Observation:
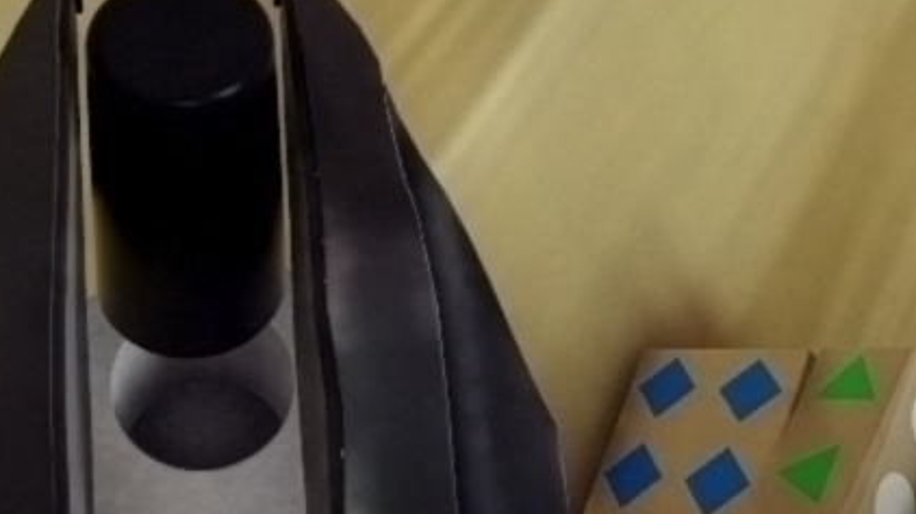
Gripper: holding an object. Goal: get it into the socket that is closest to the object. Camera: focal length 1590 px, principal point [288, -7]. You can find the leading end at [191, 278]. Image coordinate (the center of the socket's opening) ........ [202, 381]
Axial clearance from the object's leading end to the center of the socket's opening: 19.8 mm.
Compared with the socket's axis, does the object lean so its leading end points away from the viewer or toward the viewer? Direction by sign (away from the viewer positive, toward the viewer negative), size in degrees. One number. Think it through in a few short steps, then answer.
If it were straight, the object would be seen about 29° from end-on
It's seen about 35° from end-on
Its back end leans 35 - 29 = 6° away from the viewer, so its leading end points toward the viewer
=> -6
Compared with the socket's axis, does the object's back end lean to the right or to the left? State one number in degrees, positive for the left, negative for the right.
-1
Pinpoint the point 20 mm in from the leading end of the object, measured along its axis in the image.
[184, 125]
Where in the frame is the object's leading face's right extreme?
[286, 271]
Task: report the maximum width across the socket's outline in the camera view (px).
185
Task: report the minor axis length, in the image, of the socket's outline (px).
170
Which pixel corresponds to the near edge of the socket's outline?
[208, 470]
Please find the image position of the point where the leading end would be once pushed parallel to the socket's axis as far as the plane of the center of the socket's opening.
[198, 379]
